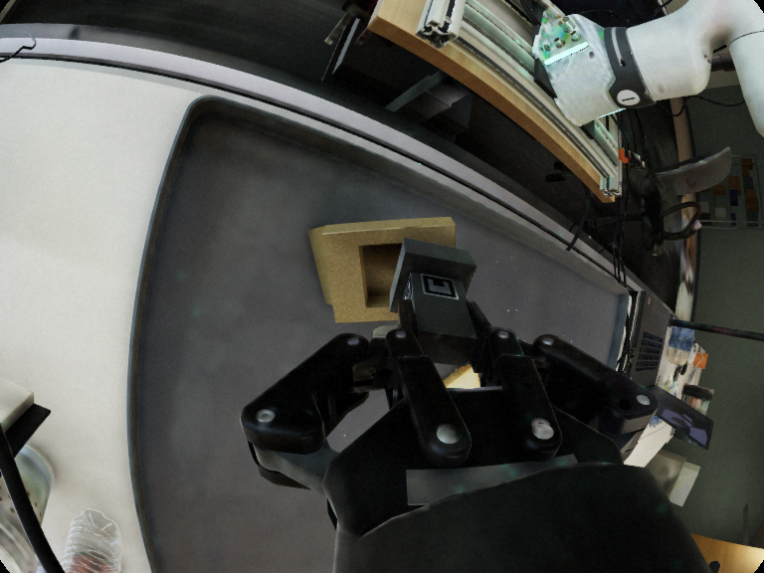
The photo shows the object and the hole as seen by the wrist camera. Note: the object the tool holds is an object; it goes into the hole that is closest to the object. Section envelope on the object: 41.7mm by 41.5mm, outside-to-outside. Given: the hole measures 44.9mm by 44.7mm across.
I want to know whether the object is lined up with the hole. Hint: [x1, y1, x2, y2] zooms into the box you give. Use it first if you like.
[300, 190, 500, 390]
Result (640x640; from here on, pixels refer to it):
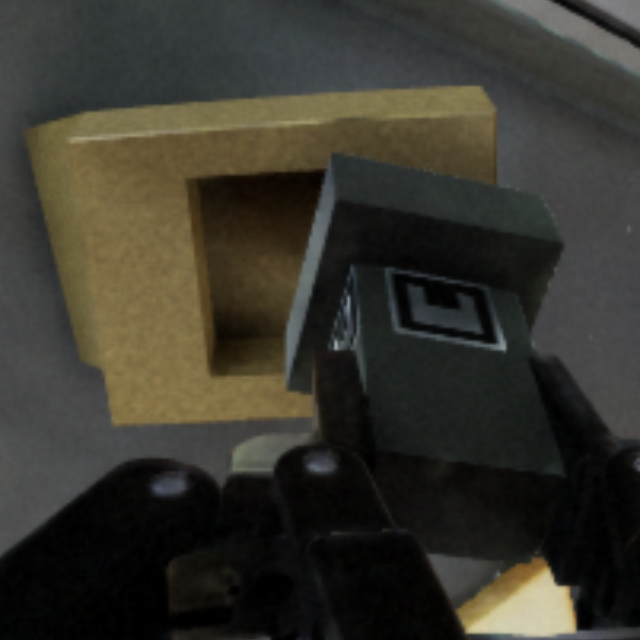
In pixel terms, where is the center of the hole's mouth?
(307, 276)
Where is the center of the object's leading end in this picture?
(410, 265)
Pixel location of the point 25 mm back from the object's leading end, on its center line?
(425, 341)
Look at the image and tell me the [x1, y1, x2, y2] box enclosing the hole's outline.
[185, 163, 419, 378]
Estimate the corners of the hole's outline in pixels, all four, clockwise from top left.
(185, 178), (414, 163), (419, 366), (209, 378)
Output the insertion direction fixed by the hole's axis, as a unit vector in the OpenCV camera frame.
[0.04, -0.43, 0.90]
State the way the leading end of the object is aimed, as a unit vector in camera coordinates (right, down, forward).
[0.02, -0.56, 0.83]
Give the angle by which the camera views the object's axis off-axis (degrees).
32
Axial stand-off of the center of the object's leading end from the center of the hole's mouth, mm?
6.6 mm
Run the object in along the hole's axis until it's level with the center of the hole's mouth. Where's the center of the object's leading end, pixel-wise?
(407, 252)
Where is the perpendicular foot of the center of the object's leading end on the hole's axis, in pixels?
(307, 289)
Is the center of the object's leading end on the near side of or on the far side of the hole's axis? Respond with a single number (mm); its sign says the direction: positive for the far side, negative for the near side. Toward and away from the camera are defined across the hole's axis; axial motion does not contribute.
-2.6
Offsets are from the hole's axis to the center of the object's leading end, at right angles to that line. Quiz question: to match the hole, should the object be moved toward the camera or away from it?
Away from it
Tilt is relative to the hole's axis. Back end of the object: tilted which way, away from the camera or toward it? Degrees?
Away from the camera, 8°
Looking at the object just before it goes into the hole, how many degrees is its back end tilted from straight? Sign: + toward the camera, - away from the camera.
-8°
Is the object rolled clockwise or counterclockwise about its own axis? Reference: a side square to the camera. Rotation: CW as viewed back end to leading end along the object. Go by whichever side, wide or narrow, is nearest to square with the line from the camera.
clockwise
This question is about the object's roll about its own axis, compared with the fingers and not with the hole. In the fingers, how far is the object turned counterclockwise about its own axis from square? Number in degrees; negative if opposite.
-10
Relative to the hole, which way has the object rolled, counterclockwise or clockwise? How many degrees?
16° clockwise
